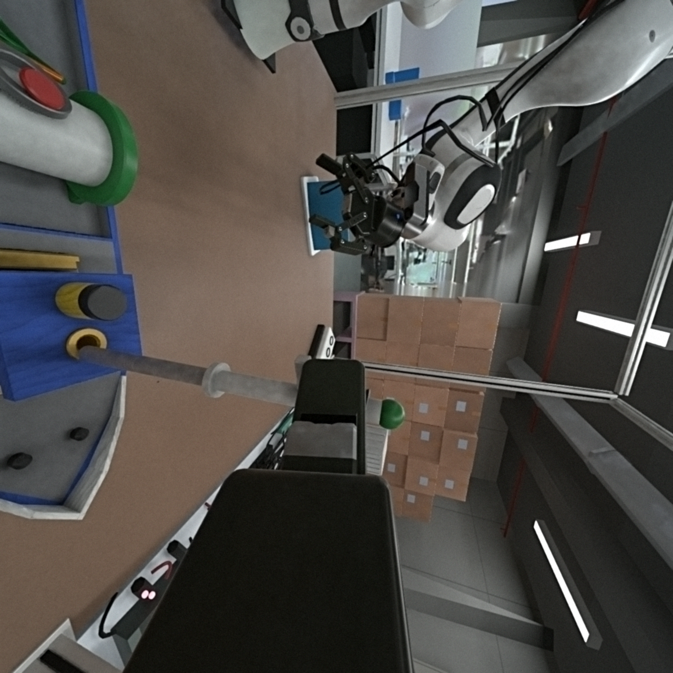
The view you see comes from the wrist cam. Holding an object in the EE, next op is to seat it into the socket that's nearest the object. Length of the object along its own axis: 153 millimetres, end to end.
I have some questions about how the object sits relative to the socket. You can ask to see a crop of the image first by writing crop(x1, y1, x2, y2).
crop(30, 300, 130, 400)
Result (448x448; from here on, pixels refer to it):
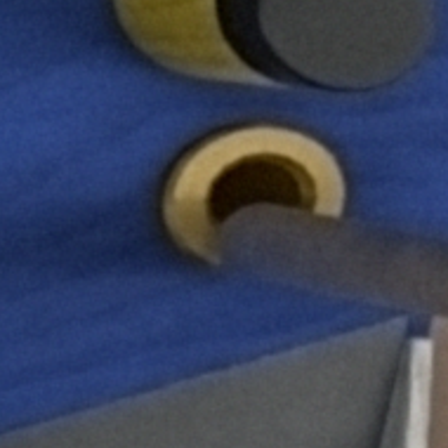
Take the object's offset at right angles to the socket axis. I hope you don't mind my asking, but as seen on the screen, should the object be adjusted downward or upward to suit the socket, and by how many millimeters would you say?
Upward, 4.3 mm
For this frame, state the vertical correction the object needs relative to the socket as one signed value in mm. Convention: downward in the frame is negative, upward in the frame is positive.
+4.3 mm
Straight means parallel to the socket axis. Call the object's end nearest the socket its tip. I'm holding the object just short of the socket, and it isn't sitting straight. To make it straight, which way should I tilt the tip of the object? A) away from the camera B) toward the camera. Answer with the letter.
A
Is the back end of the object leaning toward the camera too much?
No
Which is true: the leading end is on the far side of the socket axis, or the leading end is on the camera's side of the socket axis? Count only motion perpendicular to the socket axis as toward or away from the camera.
Camera's side
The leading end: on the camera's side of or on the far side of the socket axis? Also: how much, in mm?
Camera's side, 1.8 mm
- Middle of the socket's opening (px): (263, 199)
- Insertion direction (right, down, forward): [-0.95, -0.10, 0.28]
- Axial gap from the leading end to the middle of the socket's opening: 2.3 mm
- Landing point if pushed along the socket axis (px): (231, 234)
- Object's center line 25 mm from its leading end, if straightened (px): (411, 264)
